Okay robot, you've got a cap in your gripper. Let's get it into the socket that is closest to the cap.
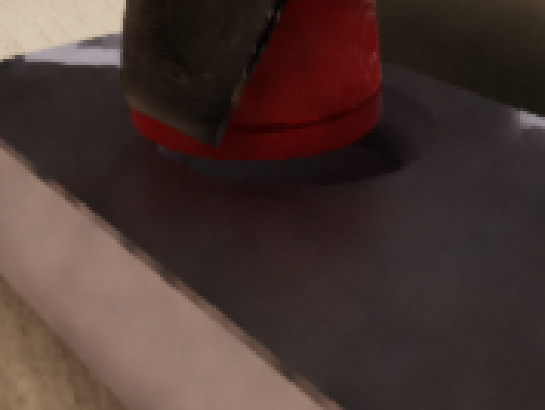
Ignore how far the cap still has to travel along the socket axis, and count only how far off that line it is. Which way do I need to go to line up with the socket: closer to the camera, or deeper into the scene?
Deeper into the scene.
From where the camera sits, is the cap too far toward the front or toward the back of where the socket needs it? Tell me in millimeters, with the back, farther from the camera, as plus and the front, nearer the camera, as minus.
-4.0 mm
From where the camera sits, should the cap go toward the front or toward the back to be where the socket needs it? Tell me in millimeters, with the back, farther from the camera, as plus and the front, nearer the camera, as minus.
+4.0 mm
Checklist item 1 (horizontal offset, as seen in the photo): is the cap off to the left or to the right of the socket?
Left
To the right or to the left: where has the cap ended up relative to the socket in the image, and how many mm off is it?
To the left, 4.5 mm
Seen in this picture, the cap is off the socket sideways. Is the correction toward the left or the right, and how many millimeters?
Toward the right, 4.5 mm
